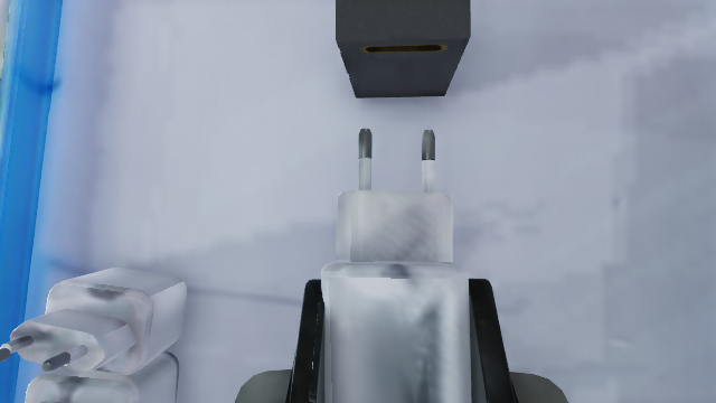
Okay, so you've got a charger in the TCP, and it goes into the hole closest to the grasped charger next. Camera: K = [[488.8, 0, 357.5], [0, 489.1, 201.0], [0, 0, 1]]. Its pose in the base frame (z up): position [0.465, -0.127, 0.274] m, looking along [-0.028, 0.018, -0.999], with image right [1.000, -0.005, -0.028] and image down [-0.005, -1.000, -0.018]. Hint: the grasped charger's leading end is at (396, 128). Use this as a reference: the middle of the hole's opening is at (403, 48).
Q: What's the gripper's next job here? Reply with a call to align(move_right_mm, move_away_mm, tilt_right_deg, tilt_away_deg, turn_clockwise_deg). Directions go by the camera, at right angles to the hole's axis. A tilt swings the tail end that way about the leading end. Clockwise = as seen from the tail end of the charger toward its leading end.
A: align(2.2, 10.0, 1, 6, 0)
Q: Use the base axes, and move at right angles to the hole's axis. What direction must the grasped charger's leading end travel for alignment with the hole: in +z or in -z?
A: -z
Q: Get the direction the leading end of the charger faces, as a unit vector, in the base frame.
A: [0.02, 1.00, -0.10]
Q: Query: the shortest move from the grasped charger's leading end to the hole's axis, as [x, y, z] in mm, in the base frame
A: [2.8, 0.0, -9.8]
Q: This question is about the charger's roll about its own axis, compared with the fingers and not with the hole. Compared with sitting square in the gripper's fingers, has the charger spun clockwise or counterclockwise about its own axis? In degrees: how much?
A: Clockwise, 4 deg
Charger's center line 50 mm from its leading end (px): (395, 303)
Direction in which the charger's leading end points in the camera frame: [0.01, -0.99, 0.11]
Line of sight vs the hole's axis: 72 deg
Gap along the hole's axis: 0.0267 m
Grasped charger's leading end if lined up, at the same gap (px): (404, 134)
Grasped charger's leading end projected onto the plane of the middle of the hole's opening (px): (396, 37)
